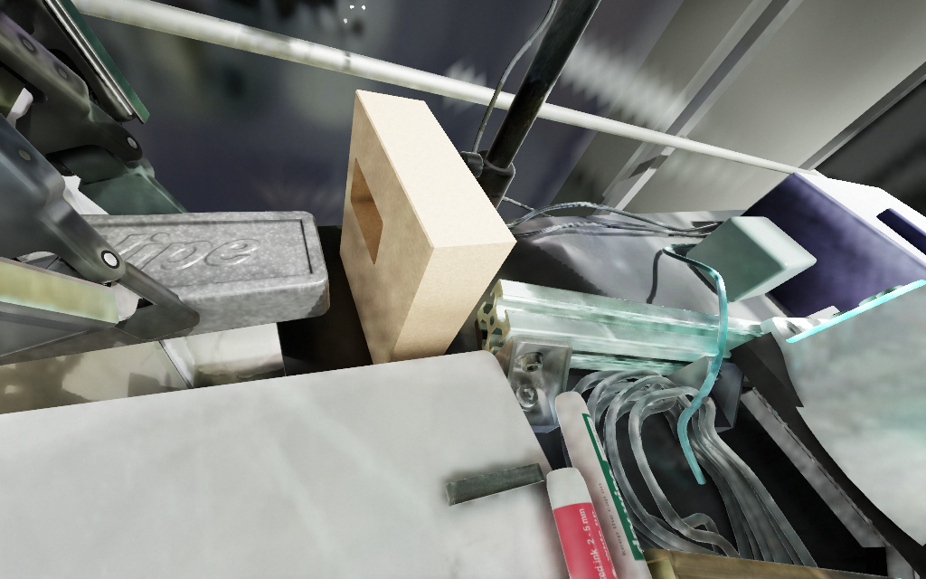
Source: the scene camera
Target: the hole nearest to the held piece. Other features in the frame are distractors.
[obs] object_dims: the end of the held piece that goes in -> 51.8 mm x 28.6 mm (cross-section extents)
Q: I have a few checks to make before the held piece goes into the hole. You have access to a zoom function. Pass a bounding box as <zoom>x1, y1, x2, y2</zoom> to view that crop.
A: <zoom>100, 20, 470, 390</zoom>
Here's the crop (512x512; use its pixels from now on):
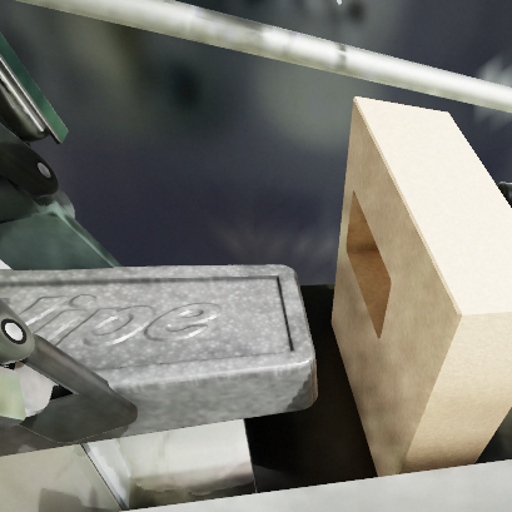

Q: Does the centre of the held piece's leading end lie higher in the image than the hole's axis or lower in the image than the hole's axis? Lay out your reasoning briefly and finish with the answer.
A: Leading end at (309, 334), hole at (365, 263)
Gap along the axis ≈ 20.7 mm
Pushed straight in, it lands at (363, 330)
Its miss has a component of 66.4 px down in the image
Scale that way ≈ 2.61 px/mm
Offset = 66.4 / 2.61 = 25.4 mm
=> Lower

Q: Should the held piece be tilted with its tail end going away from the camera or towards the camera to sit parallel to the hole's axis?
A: Towards

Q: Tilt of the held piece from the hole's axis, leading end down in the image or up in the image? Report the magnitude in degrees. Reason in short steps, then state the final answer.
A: Leading end at (309, 334)
50 mm back along its center line: (147, 348)
If it were straight, that would be at (146, 348)
The difference has a component of 0.5 px down in the image
At about 3.06 px/mm, that's 0.5 / 3.06 = 0.2 mm
Its tail end leans asin(0.2 / 50) = 0° that way
=> 0°

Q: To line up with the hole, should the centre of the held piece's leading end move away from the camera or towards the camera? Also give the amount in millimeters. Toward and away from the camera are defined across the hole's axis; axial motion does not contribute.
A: 13.2 mm towards

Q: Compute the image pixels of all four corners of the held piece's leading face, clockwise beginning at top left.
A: (298, 266), (320, 358), (319, 403), (299, 316)

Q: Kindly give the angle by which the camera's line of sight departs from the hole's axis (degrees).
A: 75

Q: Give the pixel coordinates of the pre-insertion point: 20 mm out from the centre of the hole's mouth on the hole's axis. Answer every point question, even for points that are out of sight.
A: (308, 264)

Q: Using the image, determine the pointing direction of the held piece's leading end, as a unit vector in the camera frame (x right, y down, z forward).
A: [0.87, -0.13, 0.47]
